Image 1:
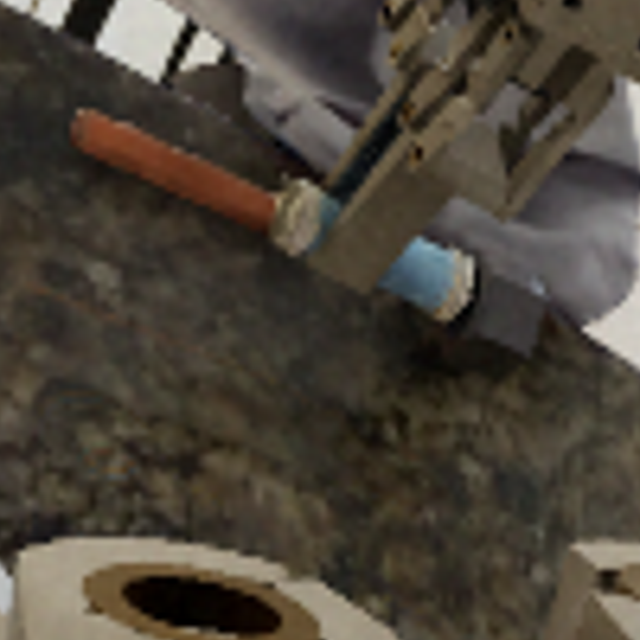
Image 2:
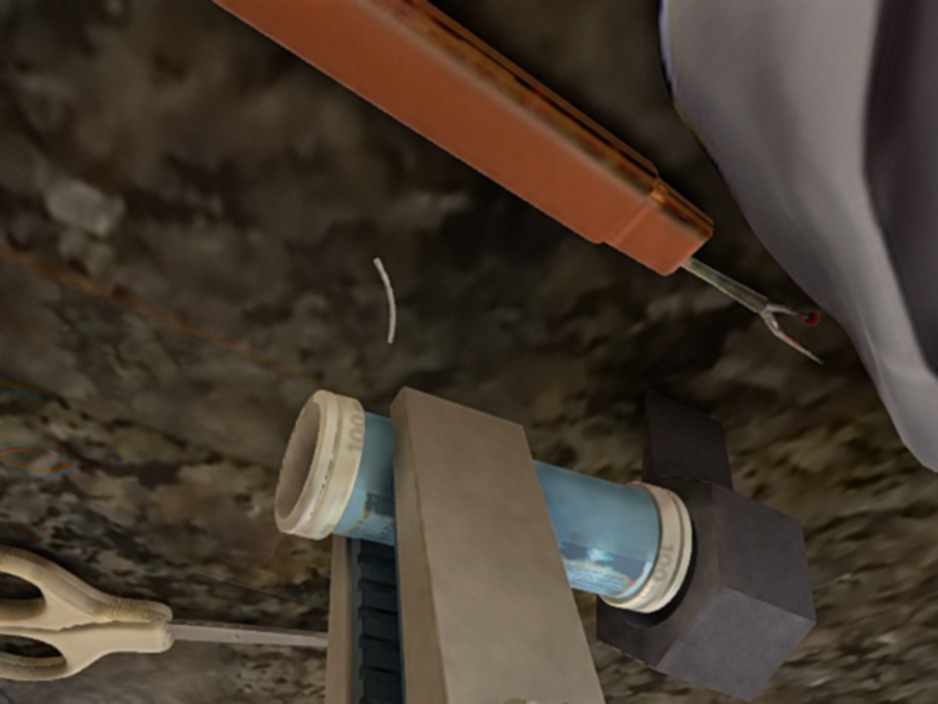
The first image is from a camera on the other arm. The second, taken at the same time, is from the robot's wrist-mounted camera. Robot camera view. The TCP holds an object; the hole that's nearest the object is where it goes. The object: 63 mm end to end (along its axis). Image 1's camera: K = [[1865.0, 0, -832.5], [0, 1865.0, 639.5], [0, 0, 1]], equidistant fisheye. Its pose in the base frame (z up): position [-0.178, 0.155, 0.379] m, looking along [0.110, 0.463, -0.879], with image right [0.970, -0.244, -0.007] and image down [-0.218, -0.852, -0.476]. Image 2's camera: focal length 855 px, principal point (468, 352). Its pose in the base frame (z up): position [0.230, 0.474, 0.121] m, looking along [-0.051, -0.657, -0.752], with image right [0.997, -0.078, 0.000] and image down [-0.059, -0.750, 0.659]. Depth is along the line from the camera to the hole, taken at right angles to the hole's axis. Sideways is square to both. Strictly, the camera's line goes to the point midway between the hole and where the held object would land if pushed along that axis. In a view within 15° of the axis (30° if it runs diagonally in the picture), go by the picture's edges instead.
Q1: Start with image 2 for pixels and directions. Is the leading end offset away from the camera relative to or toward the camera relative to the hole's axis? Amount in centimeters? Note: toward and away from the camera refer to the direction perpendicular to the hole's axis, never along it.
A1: 0.29 cm toward
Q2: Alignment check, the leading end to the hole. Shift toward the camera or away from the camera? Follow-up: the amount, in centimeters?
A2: 0.29 cm away
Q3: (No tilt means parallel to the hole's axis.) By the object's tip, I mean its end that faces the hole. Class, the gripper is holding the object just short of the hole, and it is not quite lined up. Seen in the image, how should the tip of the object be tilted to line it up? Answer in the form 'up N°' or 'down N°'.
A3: down 6°
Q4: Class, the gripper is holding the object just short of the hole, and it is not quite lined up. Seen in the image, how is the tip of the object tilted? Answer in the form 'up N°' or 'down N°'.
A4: up 6°
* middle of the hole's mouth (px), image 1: (462, 301)
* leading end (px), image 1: (455, 288)
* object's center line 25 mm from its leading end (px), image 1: (388, 257)
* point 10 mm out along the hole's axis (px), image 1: (434, 289)
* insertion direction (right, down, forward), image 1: [0.93, 0.32, -0.18]
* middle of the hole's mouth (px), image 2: (651, 563)
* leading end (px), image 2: (652, 550)
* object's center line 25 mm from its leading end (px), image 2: (521, 516)
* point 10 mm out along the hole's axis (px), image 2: (603, 545)
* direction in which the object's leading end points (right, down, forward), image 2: [0.89, 0.29, 0.36]
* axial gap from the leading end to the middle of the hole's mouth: 0.27 cm
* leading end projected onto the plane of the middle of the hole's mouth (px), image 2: (665, 555)
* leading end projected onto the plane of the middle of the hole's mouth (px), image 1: (462, 292)
